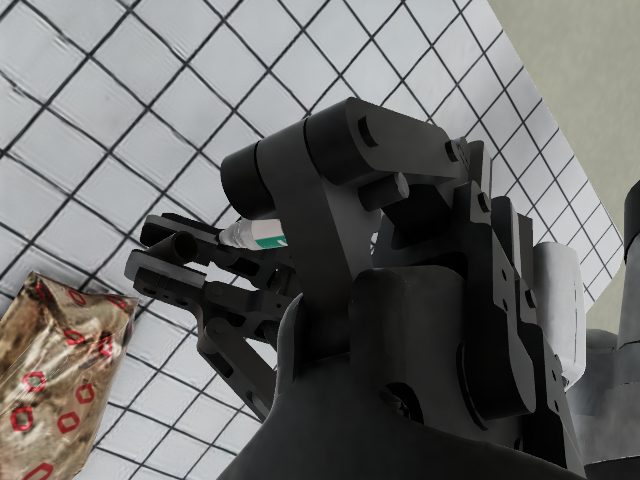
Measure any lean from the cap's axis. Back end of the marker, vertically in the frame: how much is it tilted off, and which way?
9°, down

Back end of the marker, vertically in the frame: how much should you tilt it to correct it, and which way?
9°, up

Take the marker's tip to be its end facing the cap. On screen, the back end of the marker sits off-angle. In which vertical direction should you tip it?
Up

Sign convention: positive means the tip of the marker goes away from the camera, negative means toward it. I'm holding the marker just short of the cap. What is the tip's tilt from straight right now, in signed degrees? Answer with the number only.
6

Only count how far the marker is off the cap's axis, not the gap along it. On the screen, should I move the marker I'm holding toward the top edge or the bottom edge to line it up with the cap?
top

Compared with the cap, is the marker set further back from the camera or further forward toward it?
Further back

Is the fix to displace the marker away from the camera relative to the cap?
No
